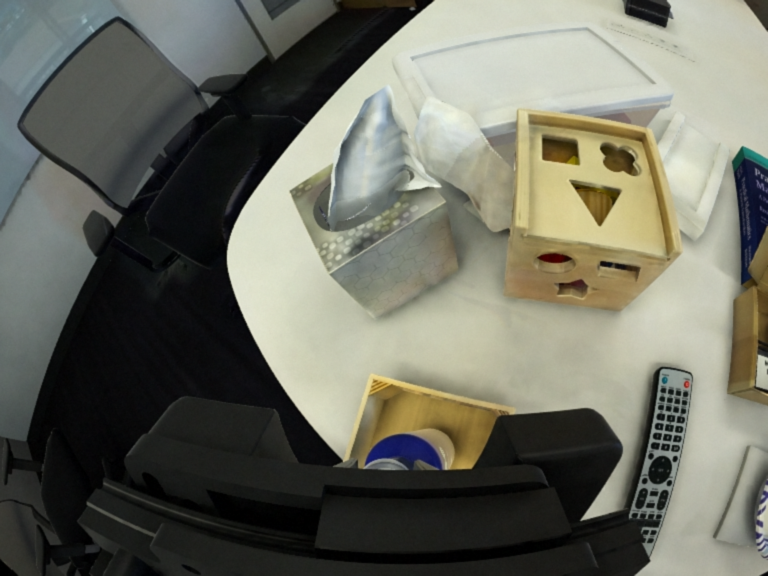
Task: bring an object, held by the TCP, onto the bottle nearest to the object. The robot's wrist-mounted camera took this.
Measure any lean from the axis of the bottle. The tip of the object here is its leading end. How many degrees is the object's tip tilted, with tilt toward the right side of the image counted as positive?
-15°
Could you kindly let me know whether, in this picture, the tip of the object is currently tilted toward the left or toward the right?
The tip is tilted toward the left.
